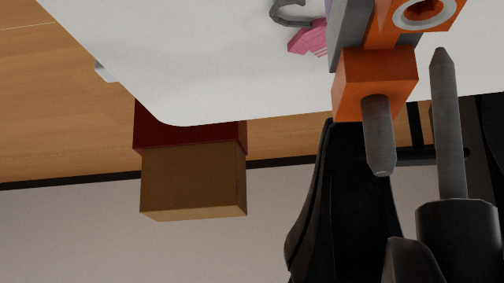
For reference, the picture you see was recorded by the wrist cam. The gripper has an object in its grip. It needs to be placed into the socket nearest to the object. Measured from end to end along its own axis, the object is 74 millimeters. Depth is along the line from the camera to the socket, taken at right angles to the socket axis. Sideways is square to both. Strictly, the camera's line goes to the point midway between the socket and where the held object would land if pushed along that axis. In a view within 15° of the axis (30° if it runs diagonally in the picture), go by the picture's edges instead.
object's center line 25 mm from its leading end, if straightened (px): (456, 141)
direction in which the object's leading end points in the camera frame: [0.04, -0.95, 0.32]
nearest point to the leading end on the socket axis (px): (427, 35)
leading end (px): (439, 48)
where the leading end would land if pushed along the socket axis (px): (435, 26)
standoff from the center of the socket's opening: 6.3 mm
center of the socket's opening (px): (424, 13)
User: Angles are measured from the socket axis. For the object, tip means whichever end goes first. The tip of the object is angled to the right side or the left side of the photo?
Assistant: It is angled to the right side.
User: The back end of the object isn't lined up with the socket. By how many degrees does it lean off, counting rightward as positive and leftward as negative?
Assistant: -4°
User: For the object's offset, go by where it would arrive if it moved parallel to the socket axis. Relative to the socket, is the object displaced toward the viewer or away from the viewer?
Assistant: Away from the viewer
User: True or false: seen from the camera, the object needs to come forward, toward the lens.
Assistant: True
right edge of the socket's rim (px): (446, 7)
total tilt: 4°
